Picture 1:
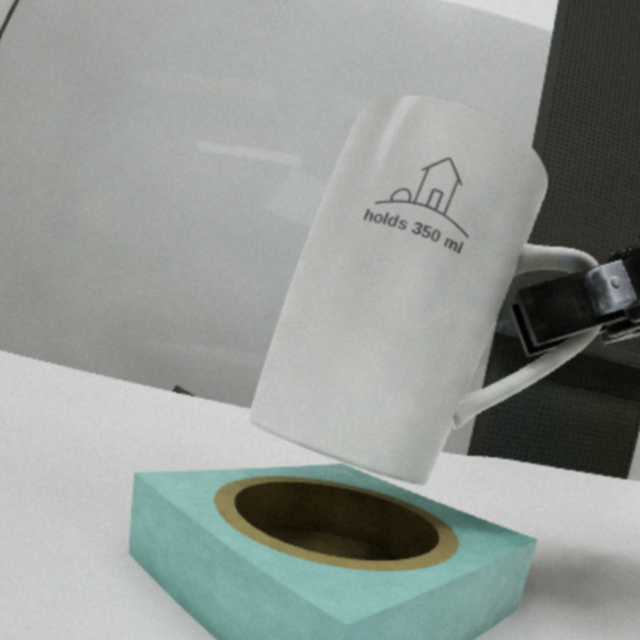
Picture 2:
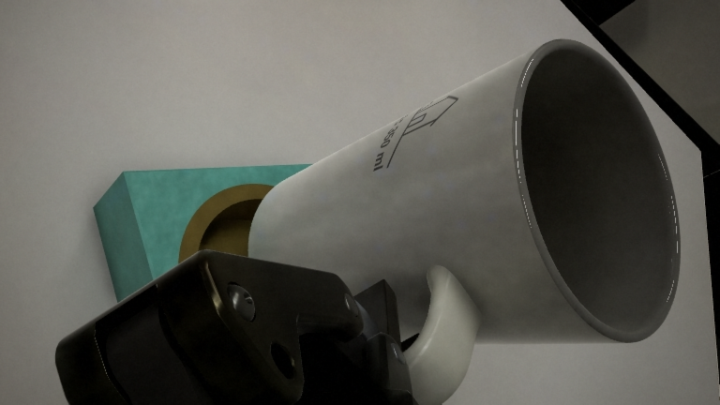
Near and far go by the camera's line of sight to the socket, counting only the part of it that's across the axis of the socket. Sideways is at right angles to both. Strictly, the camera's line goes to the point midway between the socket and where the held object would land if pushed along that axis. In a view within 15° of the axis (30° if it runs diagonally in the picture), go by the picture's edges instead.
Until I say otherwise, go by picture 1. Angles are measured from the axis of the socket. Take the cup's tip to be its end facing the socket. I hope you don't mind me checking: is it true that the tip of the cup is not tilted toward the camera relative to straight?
No
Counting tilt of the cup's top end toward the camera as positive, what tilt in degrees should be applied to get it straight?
9°
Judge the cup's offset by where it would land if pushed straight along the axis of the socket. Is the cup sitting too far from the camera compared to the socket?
Yes
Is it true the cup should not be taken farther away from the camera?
Yes
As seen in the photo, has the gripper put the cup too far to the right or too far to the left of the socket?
It has put it too far to the left.
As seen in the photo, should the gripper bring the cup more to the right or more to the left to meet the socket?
It should bring it more to the right.
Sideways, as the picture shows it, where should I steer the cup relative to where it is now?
Further right
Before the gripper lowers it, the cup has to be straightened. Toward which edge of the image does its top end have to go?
Left
